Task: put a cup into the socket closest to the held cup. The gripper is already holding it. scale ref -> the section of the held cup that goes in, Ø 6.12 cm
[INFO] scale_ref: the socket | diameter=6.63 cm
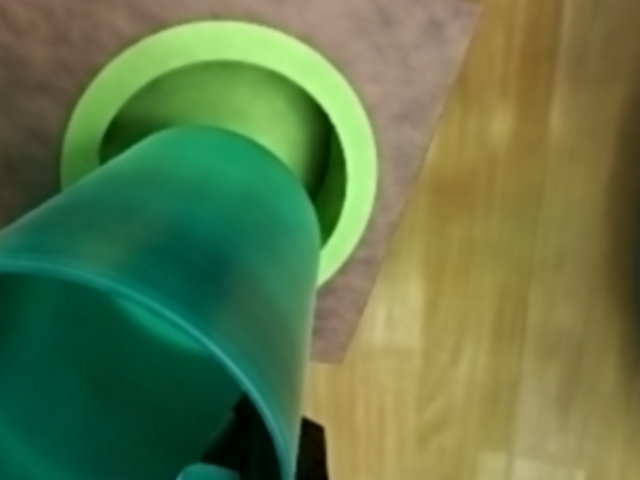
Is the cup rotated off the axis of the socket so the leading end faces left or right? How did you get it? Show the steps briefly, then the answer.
Leading end at [215, 232]
50 mm back along its center line: [147, 345]
If it were straight, that would be at [233, 354]
The difference has a component of 82.8 px left
At about 4.79 px/mm, that's 82.8 / 4.79 = 17.3 mm
Its tail end leans asin(17.3 / 50) = 20° that way, so its leading end points right
So: Right
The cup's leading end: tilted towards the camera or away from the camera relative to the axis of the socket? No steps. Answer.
Away
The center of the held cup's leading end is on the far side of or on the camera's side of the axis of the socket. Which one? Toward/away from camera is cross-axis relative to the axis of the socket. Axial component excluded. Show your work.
Leading end at [215, 232], socket at [223, 193]
Gap along the axis ≈ 10.8 mm
Pushed straight in, it lands at [212, 212]
Its miss has a component of 16.6 px away from the camera
Scale that way ≈ 3.49 px/mm
Offset = 16.6 / 3.49 = 4.8 mm
So: Far side
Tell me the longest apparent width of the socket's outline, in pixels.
253 px
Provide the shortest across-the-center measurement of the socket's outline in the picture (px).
237 px
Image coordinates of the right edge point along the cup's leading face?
[321, 234]
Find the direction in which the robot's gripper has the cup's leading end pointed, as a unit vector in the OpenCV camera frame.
[0.21, -0.67, 0.72]
